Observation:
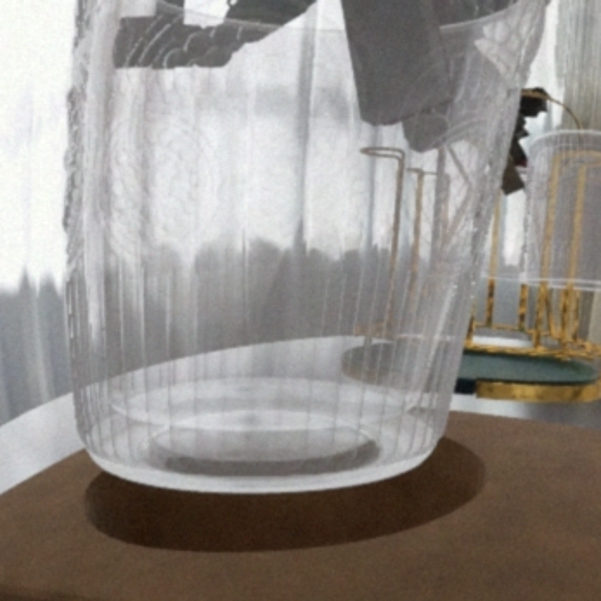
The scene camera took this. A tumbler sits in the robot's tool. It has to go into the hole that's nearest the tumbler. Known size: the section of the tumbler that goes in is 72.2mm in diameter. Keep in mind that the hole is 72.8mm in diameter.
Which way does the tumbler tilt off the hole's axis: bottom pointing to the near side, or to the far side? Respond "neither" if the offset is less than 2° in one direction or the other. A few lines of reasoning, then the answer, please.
Bottom at (260, 442)
50 mm back along its center line: (282, 178)
If it were straight, that would be at (257, 177)
The difference has a component of 0.4 px to the far side
At about 0.83 px/mm, that's 0.4 / 0.83 = 0.5 mm
Its top leans asin(0.5 / 50) = 1° that way, so its bottom points to the near side
Answer: neither

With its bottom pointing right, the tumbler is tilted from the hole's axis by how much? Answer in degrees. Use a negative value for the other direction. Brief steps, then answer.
Bottom at (260, 442)
50 mm back along its center line: (282, 178)
If it were straight, that would be at (257, 177)
The difference has a component of 24.6 px right
At about 5.86 px/mm, that's 24.6 / 5.86 = 4.2 mm
Its top leans asin(4.2 / 50) = 5° that way, so its bottom points left
Answer: -5

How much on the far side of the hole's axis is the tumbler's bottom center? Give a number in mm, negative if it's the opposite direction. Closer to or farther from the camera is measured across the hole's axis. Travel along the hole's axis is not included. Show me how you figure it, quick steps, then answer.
Bottom at (260, 442), hole at (282, 463)
Gap along the axis ≈ 2.1 mm
Pushed straight in, it lands at (260, 452)
Its miss has a component of 12.4 px to the far side
Scale that way ≈ 1.56 px/mm
Offset = 12.4 / 1.56 = 7.9 mm
Answer: 7.9

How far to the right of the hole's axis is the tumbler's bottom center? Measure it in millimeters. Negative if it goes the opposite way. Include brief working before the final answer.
Bottom at (260, 442), hole at (282, 463)
Gap along the axis ≈ 2.1 mm
Pushed straight in, it lands at (260, 452)
Its miss has a component of 21.4 px left
Scale that way ≈ 5.38 px/mm
Offset = 21.4 / 5.38 = 4.0 mm
Answer: -4.0

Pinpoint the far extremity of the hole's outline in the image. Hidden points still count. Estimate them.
(278, 417)

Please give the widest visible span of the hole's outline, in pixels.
406

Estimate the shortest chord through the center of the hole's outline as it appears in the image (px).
133

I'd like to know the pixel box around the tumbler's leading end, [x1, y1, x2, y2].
[92, 408, 427, 499]
